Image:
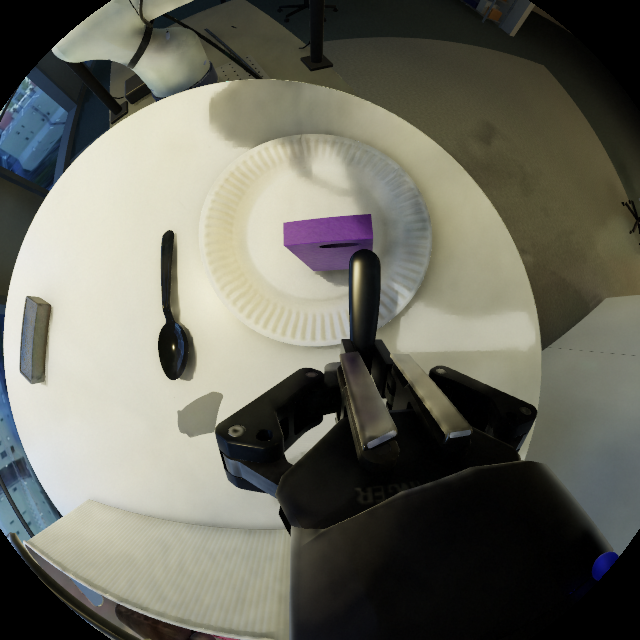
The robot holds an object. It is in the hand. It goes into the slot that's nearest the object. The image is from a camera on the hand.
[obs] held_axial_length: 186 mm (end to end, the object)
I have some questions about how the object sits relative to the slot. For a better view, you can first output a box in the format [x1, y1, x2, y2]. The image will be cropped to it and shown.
[290, 210, 460, 380]
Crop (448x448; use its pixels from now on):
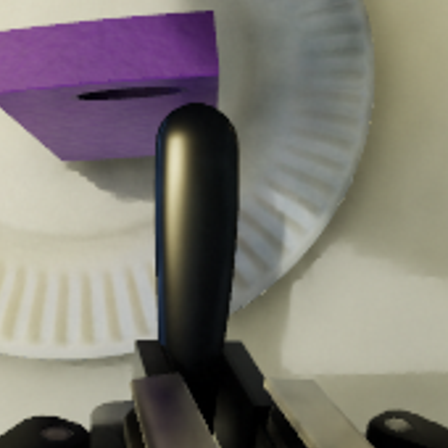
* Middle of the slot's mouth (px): (128, 93)
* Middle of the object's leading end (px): (196, 103)
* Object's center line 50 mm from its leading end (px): (193, 310)
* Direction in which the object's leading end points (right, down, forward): [0.03, -1.00, -0.01]
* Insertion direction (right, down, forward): [-0.04, -1.00, 0.01]
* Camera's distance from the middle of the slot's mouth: 16.8 cm
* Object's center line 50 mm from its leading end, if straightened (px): (207, 310)
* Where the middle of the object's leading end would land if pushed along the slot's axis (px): (195, 93)
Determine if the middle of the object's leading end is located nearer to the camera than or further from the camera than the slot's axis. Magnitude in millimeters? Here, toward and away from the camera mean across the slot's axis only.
Further, 3 mm
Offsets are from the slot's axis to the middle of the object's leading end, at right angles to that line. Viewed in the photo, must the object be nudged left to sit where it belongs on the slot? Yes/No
Yes
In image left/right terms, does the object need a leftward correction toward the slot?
Yes
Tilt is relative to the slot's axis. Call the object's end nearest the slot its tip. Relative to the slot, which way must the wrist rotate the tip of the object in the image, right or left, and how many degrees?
Left, 4 degrees
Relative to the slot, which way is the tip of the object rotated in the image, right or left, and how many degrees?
Right, 4 degrees
